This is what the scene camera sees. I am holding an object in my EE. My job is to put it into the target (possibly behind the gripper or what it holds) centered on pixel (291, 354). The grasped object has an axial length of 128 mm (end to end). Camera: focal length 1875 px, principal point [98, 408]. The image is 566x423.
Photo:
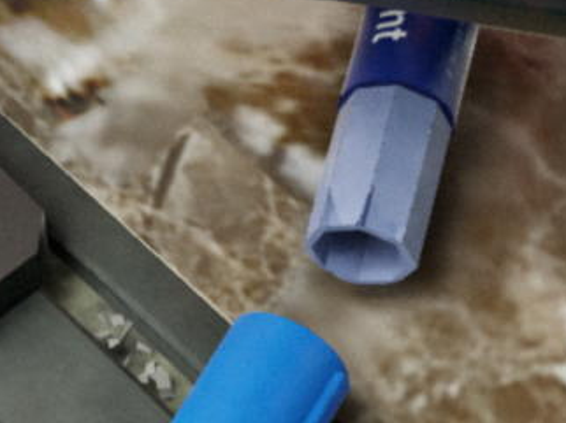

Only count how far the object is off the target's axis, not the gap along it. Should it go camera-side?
No.
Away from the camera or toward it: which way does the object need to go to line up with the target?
away
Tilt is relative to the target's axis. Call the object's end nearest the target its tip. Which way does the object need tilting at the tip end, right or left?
Left
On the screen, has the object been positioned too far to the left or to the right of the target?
It has been positioned too far to the right.
